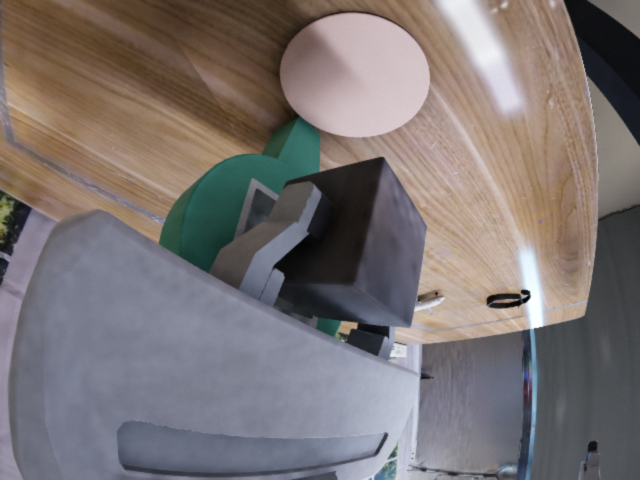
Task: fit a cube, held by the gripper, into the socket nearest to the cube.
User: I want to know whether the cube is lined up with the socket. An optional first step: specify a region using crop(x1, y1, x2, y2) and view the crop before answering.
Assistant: crop(180, 120, 490, 430)
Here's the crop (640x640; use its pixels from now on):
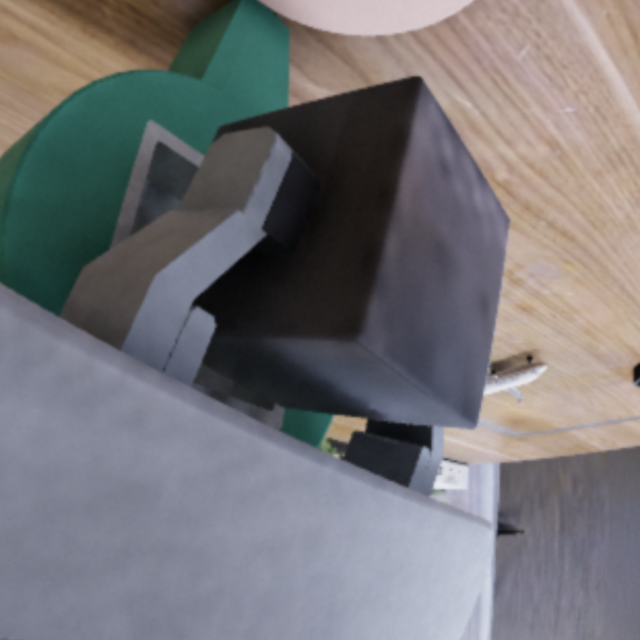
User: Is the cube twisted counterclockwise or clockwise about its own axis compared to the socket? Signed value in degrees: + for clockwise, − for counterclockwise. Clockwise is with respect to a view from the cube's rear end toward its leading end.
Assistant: +4
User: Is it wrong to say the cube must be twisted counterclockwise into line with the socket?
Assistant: No
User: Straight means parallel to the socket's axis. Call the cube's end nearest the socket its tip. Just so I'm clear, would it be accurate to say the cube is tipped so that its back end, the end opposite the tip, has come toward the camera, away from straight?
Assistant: Yes
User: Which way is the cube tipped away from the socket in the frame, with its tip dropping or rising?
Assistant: rising
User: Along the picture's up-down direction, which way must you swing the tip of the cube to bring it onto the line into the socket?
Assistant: Downward
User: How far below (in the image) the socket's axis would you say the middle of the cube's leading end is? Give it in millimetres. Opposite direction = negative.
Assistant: +1
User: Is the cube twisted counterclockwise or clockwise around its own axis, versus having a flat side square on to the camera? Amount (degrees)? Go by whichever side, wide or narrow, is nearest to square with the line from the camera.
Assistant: clockwise, 30°
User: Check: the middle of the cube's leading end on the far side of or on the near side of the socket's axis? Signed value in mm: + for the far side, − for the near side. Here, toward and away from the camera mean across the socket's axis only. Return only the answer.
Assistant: -1
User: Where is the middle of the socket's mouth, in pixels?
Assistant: [215, 280]
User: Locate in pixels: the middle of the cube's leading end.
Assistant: [250, 273]
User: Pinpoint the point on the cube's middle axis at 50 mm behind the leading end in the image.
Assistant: [433, 264]
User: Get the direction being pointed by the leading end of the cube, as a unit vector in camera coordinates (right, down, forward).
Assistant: [-0.77, 0.06, 0.64]
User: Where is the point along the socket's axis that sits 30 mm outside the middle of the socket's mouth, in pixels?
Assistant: [302, 254]
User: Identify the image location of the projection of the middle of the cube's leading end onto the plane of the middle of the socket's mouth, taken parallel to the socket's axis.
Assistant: [215, 283]
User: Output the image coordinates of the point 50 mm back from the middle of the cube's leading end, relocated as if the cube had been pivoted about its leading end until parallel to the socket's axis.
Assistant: [428, 221]
